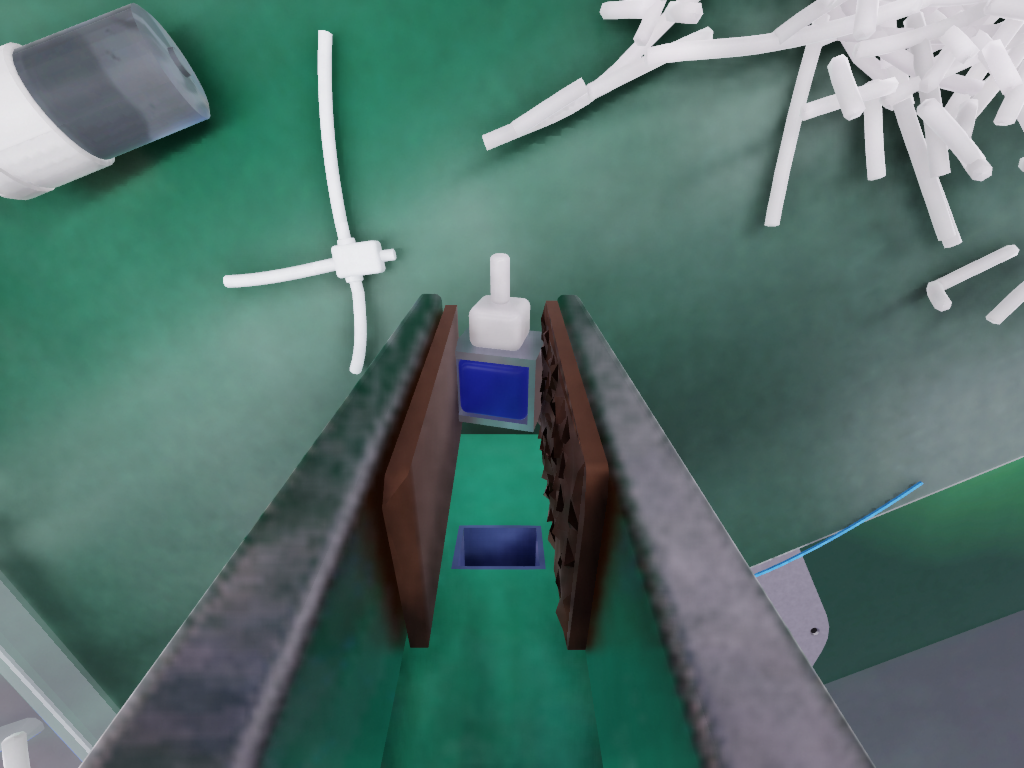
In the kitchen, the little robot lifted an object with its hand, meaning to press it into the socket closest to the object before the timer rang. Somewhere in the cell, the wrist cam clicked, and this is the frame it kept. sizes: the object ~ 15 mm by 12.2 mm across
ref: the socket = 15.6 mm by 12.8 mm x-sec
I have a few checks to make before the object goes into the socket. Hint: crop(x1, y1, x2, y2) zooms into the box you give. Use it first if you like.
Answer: crop(210, 150, 740, 680)
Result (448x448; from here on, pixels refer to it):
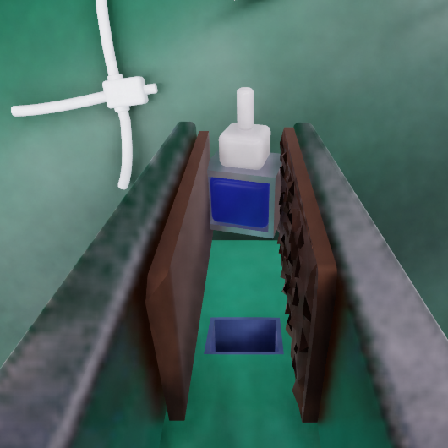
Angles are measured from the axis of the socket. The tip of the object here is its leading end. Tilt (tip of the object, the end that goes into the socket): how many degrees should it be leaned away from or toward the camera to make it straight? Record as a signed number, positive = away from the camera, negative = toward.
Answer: -13°
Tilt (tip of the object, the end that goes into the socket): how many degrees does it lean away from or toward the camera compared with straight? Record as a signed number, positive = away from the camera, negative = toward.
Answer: 13°
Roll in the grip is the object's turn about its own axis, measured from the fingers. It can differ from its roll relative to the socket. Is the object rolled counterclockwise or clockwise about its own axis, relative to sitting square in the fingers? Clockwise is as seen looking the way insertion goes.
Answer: clockwise
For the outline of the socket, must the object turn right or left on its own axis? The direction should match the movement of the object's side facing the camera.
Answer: right
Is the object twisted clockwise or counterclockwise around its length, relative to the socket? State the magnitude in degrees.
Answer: 14° clockwise
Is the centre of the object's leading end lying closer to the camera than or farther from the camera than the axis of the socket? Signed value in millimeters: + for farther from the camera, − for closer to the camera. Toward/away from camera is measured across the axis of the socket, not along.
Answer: 1.8
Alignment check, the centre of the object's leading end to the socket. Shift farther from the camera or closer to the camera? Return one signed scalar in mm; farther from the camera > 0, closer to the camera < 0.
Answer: -1.8
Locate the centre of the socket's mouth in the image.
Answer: (244, 334)
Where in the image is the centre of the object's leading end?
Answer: (245, 218)
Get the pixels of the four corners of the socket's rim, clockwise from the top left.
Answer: (214, 319), (275, 319), (278, 351), (209, 351)
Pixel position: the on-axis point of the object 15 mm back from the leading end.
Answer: (245, 156)
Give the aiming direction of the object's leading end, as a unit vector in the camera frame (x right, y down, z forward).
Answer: [-0.01, 0.88, 0.48]
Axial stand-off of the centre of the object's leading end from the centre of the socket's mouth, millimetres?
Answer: 28.7 mm
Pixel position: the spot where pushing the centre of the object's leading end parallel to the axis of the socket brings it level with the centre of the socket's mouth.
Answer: (246, 330)
